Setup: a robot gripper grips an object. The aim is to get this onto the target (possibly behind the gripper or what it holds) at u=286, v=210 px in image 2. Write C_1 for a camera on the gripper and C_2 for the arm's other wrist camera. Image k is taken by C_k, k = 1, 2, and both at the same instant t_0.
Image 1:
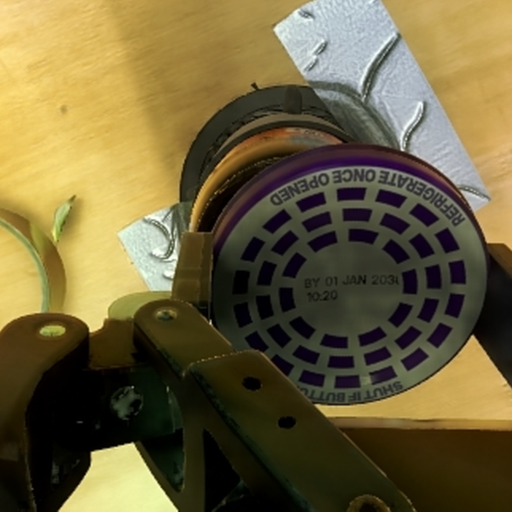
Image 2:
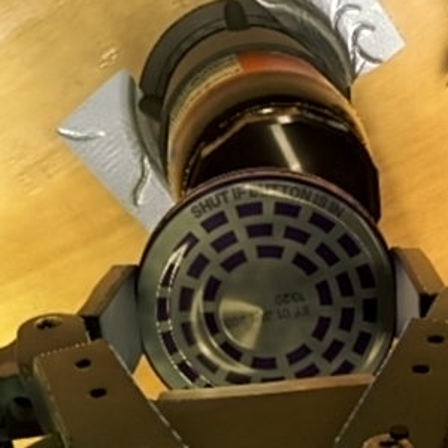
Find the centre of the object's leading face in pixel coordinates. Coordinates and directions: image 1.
(343, 273)

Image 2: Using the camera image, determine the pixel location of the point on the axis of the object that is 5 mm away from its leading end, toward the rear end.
(266, 306)

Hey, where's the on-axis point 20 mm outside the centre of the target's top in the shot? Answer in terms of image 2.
(297, 241)

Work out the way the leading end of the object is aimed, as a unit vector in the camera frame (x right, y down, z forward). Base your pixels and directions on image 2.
[0.05, -0.12, 0.99]

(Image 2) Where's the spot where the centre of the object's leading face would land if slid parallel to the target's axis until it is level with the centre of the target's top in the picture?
(251, 236)

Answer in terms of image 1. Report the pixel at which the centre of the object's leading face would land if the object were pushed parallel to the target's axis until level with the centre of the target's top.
(332, 242)

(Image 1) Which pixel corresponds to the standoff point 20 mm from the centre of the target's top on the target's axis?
(295, 282)

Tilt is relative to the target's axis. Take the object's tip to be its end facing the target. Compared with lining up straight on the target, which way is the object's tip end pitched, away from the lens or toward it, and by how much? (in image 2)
Away from the lens, 16°

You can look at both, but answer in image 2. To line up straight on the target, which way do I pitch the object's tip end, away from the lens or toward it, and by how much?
Toward the lens, 16°

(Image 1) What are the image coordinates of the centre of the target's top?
(293, 264)

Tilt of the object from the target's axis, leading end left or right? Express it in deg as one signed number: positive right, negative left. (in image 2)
2

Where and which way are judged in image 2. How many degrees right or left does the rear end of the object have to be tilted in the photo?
2° right.

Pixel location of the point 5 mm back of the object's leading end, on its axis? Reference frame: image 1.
(346, 284)

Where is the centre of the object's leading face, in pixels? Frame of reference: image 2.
(266, 300)

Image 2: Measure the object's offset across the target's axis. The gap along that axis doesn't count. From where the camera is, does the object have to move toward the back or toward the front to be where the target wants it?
front

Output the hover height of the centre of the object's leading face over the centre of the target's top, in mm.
36.2
